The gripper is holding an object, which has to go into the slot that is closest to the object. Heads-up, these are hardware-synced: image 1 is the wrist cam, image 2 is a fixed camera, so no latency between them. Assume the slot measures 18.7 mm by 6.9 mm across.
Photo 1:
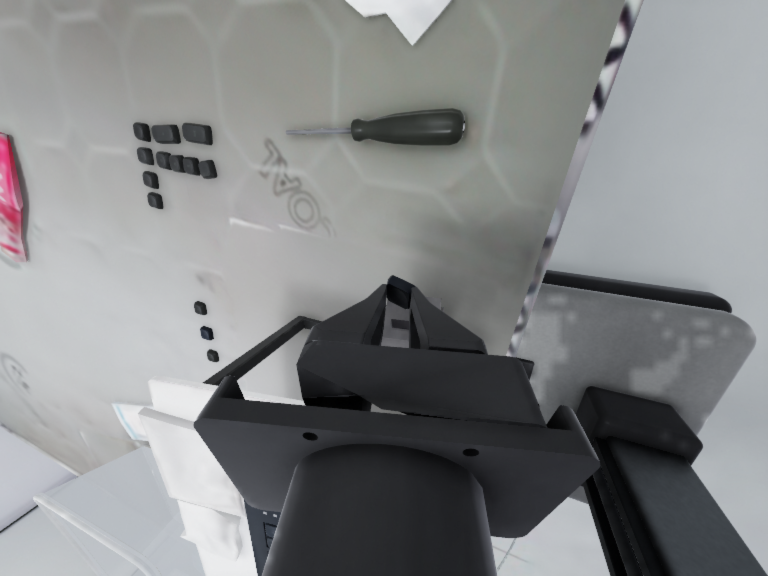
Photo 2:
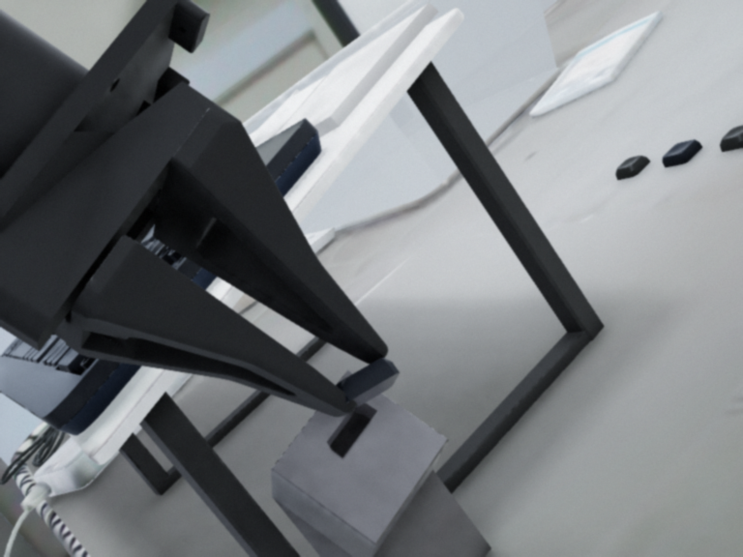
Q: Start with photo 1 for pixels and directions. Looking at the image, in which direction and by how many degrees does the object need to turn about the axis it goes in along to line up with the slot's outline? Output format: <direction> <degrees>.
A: counterclockwise 23

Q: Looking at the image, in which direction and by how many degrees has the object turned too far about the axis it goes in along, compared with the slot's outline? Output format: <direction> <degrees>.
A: clockwise 23

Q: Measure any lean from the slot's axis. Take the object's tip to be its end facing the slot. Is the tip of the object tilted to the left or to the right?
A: The tip is tilted to the left.

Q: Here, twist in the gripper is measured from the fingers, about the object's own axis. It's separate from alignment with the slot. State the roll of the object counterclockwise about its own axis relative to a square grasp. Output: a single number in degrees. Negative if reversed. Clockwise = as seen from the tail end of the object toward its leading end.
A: -29

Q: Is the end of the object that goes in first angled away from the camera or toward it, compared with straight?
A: toward

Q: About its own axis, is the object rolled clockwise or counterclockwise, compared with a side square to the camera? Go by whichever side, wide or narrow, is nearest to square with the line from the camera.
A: Clockwise
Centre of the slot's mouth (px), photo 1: x=403, y=324
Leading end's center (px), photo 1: x=399, y=303
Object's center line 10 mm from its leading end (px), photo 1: x=400, y=292
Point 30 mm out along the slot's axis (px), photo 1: x=402, y=300
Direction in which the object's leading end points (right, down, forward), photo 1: [-0.01, 0.66, 0.75]
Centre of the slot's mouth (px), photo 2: x=351, y=427
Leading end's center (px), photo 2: x=359, y=393
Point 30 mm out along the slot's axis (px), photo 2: x=358, y=395
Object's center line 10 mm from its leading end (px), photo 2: x=363, y=385
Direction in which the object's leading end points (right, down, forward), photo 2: [-0.11, 0.34, 0.93]
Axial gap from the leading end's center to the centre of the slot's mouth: 26.9 mm
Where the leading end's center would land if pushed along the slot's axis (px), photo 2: x=353, y=422
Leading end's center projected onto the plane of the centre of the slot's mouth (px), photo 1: x=400, y=324

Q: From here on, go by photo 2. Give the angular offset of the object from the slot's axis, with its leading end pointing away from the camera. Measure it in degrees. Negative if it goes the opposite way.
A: 6

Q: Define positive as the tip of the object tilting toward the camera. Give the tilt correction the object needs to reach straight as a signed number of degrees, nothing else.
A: 6

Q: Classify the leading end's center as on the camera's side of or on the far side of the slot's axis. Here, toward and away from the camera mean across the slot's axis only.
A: Far side

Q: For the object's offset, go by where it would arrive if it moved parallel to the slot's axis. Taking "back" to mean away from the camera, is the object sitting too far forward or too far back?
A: too far back
